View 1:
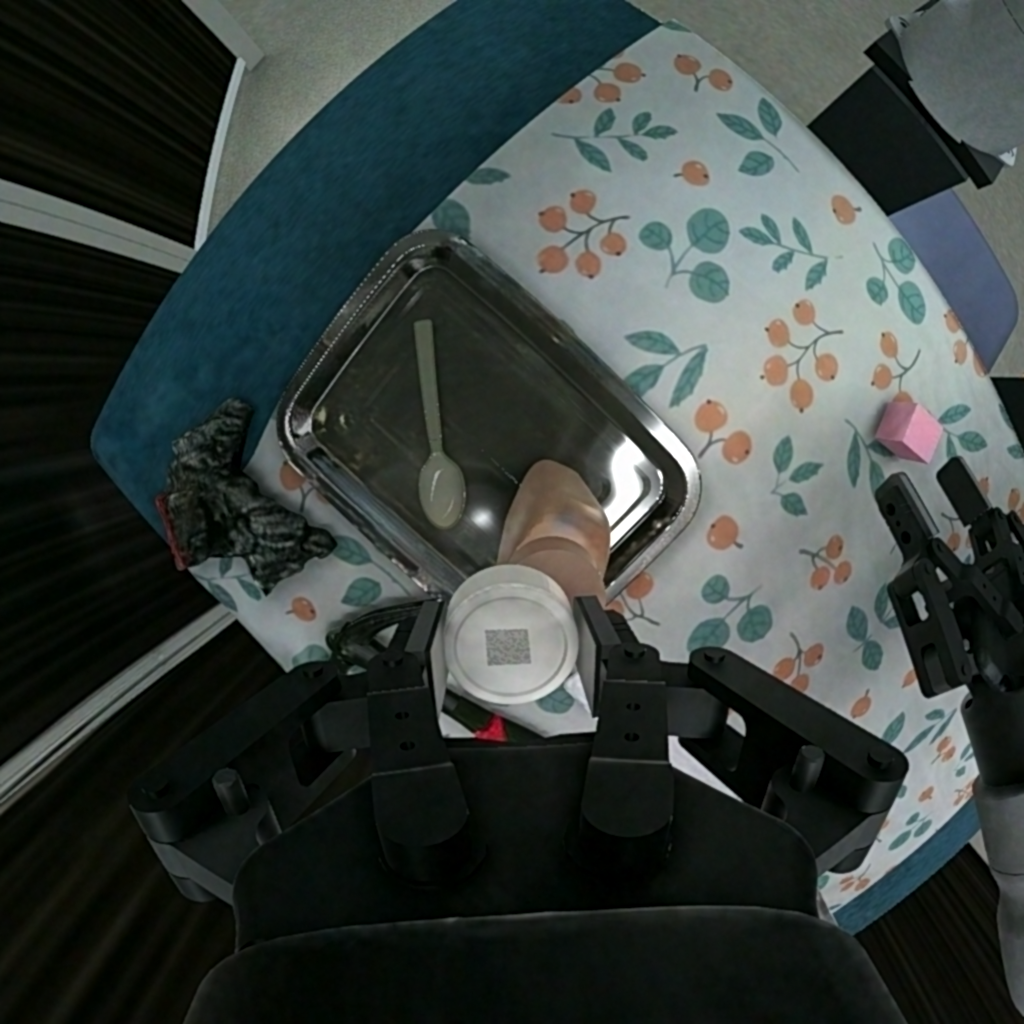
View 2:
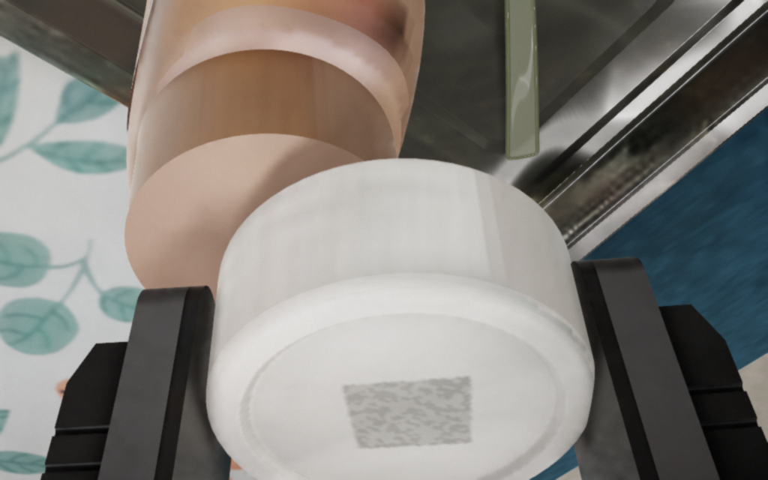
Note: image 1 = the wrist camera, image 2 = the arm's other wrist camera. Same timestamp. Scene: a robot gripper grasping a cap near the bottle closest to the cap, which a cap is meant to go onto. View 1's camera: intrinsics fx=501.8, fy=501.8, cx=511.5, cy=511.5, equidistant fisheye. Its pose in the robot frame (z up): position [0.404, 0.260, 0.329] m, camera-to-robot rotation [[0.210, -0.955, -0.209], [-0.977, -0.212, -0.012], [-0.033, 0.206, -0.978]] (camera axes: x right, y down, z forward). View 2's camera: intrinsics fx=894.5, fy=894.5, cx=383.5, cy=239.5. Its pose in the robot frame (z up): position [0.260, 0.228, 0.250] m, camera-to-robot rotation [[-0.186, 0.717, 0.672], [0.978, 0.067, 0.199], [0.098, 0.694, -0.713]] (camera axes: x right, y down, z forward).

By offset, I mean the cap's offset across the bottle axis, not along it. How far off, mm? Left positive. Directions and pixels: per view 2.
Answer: -15.0 mm

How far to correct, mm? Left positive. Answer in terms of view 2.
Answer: 15.0 mm

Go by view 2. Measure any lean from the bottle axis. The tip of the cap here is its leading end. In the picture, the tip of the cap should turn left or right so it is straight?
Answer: left

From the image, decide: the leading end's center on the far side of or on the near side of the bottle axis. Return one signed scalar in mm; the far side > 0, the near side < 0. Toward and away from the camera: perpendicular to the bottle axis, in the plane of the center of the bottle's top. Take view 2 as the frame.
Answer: -3.5
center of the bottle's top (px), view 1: [554, 600]
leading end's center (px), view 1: [509, 624]
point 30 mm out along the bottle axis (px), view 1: [558, 638]
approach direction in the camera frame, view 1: [0.03, -0.21, 0.98]
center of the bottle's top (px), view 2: [270, 247]
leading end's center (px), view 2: [395, 292]
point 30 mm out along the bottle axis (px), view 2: [272, 444]
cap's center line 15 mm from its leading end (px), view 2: [401, 396]
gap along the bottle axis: 12.9 mm
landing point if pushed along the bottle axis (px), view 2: [384, 218]
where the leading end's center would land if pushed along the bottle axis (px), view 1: [510, 608]

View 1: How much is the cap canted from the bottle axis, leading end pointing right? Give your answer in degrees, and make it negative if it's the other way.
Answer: -4

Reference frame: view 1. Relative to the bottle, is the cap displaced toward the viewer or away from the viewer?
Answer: Away from the viewer

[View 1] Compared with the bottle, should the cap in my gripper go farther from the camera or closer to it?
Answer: It should go closer to the camera.
